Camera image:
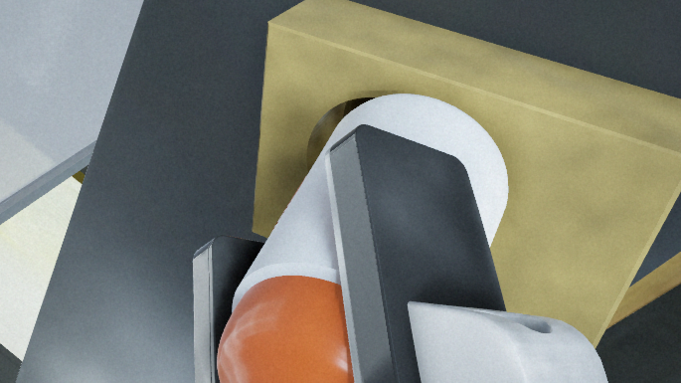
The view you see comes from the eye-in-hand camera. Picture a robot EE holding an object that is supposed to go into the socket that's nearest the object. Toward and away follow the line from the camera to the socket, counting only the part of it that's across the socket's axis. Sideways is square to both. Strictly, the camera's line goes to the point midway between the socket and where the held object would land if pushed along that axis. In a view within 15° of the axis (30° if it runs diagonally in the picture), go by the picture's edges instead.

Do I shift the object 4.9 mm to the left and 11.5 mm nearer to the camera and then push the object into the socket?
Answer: Not yet. That move goes the wrong way. Tilt the object's back end 5° to the left and 2° nearer to the camera, pivoting on its leading end. Shift the object 4.9 mm to the left and 11.5 mm further from the camera. Then slide it straight in.

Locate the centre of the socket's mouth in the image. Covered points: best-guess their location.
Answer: (383, 177)

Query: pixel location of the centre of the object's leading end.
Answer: (417, 171)

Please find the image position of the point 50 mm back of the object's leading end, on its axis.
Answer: (316, 375)

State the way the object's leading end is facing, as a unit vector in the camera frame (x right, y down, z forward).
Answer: [0.35, -0.54, 0.76]

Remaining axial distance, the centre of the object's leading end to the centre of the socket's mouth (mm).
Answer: 7.3 mm

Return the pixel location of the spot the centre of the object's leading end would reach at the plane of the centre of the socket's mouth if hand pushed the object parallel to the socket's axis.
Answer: (429, 153)

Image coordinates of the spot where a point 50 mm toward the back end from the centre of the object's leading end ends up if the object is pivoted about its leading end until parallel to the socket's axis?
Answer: (296, 351)
